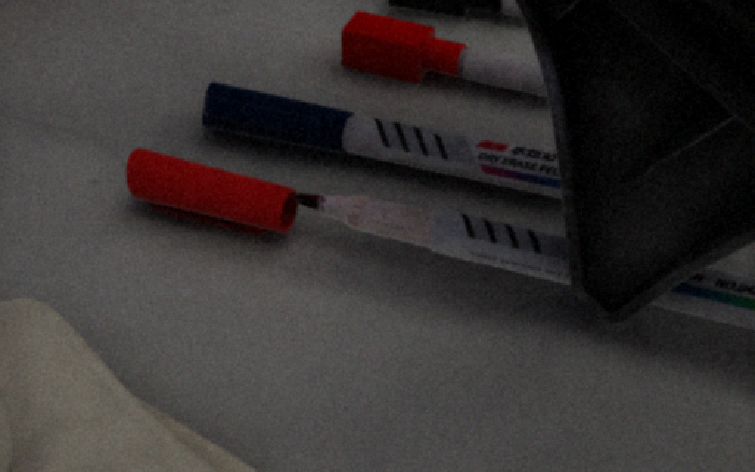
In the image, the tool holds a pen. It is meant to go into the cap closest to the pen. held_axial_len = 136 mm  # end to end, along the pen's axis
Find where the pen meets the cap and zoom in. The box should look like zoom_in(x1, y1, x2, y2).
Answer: zoom_in(250, 120, 410, 280)
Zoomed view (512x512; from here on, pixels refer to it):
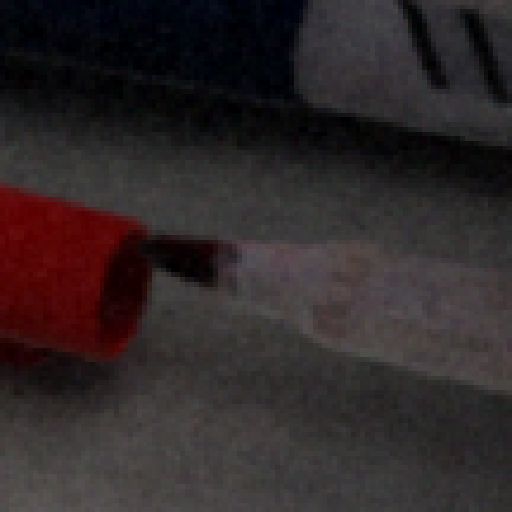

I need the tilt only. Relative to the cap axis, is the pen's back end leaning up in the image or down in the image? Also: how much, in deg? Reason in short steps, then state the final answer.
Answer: Leading end at (139, 247)
20 mm back along its center line: (388, 304)
If it were straight, that would be at (390, 308)
The difference has a component of 4.0 px up in the image
At about 13.64 px/mm, that's 4.0 / 13.64 = 0.3 mm
Its back end leans asin(0.3 / 20) = 1° that way, so its leading end points down in the image
=> 1° up

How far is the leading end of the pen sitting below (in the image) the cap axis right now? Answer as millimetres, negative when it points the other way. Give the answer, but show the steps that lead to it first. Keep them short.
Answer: Leading end at (139, 247), cap at (124, 291)
Gap along the axis ≈ 1.2 mm
Pushed straight in, it lands at (124, 243)
Its miss has a component of 46.6 px up in the image
Scale that way ≈ 13.37 px/mm
Offset = 46.6 / 13.37 = 3.5 mm
=> -3.5
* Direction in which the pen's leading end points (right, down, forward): [-0.92, -0.22, 0.32]
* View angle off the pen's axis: 68°
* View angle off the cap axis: 70°
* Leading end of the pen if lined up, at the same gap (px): (139, 295)
